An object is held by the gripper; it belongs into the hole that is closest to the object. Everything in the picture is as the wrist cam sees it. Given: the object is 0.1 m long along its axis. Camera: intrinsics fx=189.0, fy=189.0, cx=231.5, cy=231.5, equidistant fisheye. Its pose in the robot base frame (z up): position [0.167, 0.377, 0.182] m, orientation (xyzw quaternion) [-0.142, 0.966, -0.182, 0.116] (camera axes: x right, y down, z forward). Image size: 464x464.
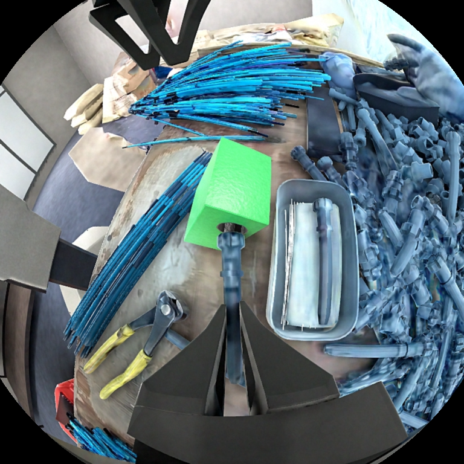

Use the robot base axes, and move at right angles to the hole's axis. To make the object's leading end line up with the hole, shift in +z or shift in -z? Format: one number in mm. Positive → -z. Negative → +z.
-3.8
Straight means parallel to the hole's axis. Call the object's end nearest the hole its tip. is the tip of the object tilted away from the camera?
no
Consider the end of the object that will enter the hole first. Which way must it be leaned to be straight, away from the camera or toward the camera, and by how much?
Away from the camera, 5.3°
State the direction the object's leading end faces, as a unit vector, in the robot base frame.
[0.33, -0.94, 0.13]
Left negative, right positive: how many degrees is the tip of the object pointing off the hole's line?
-9.5°
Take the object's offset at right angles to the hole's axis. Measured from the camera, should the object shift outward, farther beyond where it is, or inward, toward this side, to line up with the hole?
Inward
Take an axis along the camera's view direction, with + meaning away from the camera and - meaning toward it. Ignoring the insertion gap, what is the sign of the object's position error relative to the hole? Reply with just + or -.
+
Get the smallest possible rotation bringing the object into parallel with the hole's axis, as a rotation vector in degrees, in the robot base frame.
[7, 1, -8]
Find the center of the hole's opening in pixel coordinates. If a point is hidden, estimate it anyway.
(232, 229)
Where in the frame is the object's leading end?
(230, 234)
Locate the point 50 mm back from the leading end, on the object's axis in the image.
(232, 312)
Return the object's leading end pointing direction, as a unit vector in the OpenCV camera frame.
[-0.03, -0.96, 0.28]
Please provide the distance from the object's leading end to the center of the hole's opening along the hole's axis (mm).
2.2 mm
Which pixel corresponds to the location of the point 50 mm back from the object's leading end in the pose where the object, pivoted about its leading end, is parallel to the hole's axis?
(219, 312)
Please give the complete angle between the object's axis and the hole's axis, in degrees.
10.8°
